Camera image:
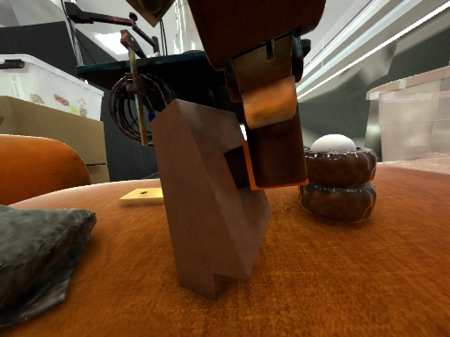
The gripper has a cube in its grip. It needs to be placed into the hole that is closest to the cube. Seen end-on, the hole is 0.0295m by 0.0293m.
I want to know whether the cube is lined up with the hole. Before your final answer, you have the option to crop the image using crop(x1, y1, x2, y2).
crop(170, 110, 300, 240)
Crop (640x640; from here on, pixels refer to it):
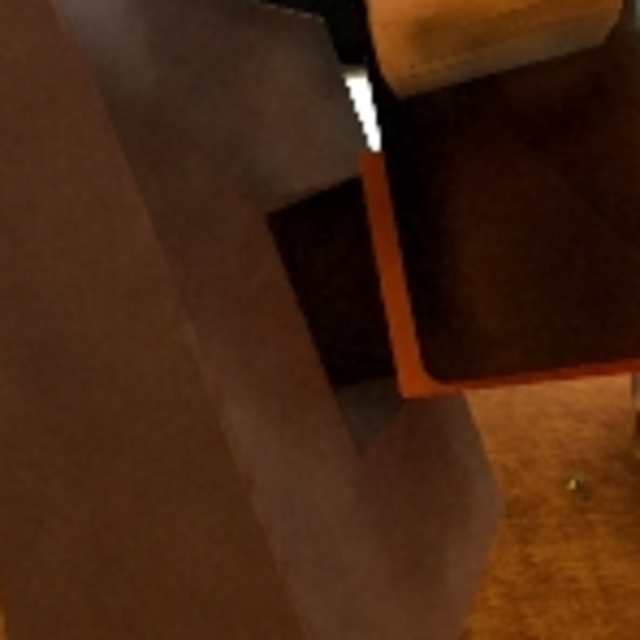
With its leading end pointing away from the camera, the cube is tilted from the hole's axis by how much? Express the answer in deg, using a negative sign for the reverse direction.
-13
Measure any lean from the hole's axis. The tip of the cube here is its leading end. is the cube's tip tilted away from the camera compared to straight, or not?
no
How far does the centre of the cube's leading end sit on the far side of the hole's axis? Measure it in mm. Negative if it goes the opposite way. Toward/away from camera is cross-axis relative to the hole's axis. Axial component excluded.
-0.5
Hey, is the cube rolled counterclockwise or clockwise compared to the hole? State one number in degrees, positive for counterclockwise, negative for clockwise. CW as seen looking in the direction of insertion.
-6
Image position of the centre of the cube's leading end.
(396, 269)
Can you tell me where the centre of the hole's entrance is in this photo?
(360, 296)
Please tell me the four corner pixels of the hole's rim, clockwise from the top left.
(258, 200), (362, 173), (434, 365), (358, 459)
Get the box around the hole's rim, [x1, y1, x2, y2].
[258, 173, 434, 459]
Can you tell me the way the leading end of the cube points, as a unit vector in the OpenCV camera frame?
[-0.93, 0.16, 0.33]
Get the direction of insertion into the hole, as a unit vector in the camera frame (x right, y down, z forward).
[-0.80, 0.28, 0.54]
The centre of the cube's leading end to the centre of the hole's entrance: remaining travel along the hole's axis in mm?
5.8 mm
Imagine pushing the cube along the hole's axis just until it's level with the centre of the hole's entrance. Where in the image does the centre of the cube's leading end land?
(354, 283)
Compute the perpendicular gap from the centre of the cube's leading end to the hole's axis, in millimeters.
1.9
